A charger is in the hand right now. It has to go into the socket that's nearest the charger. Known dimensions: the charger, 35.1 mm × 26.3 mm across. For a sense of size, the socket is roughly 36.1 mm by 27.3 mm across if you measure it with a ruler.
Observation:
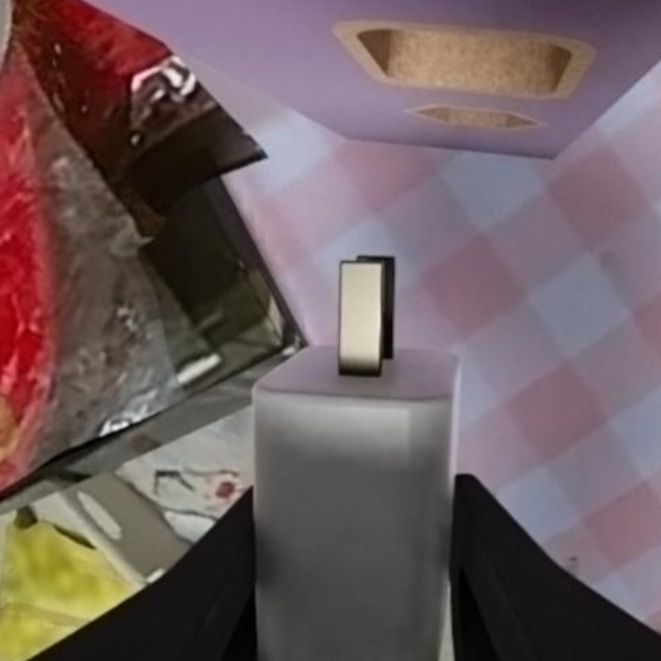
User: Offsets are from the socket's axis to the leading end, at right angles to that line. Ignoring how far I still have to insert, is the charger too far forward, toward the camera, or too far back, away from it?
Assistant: It's too far back.
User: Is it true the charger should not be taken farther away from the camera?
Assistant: Yes
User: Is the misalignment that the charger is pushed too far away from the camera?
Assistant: Yes
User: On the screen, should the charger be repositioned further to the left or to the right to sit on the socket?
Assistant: It should be repositioned further to the right.
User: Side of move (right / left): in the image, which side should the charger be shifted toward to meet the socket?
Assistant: Right
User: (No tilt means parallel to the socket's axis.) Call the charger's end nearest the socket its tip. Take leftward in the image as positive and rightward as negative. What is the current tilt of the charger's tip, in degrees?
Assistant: 6°
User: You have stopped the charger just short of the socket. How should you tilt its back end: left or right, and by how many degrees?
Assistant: Left, 6°
